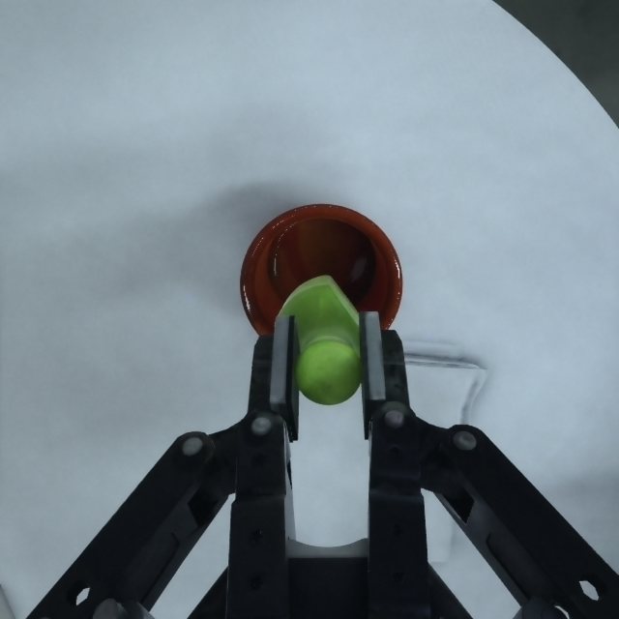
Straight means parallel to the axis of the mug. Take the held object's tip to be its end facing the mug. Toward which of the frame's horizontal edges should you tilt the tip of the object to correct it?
Toward the top edge

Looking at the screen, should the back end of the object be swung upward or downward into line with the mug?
downward

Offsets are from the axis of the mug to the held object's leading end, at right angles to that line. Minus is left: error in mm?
4 mm

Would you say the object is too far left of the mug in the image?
No

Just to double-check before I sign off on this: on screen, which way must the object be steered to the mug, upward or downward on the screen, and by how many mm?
Upward, 9 mm
